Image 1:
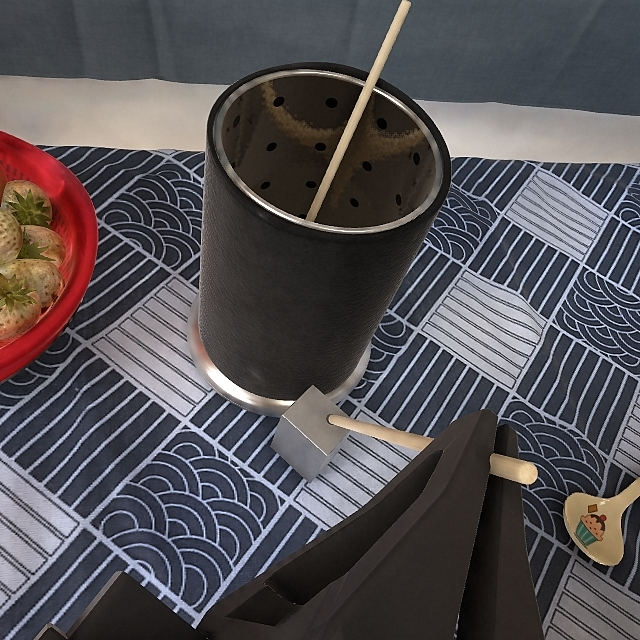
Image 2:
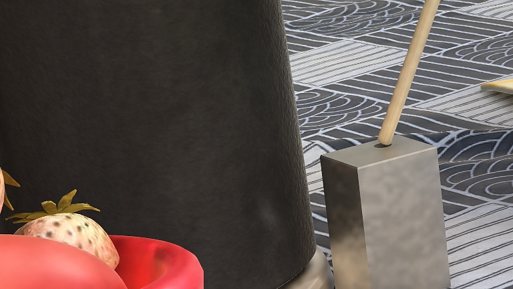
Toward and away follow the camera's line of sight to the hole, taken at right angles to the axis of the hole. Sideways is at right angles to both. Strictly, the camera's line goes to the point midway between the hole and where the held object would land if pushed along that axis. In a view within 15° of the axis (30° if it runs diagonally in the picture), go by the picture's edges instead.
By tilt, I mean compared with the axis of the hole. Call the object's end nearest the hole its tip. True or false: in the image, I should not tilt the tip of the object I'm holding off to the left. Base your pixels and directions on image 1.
True
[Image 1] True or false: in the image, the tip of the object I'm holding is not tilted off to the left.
False
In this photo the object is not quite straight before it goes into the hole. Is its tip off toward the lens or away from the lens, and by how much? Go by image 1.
Away from the lens, 22.3°
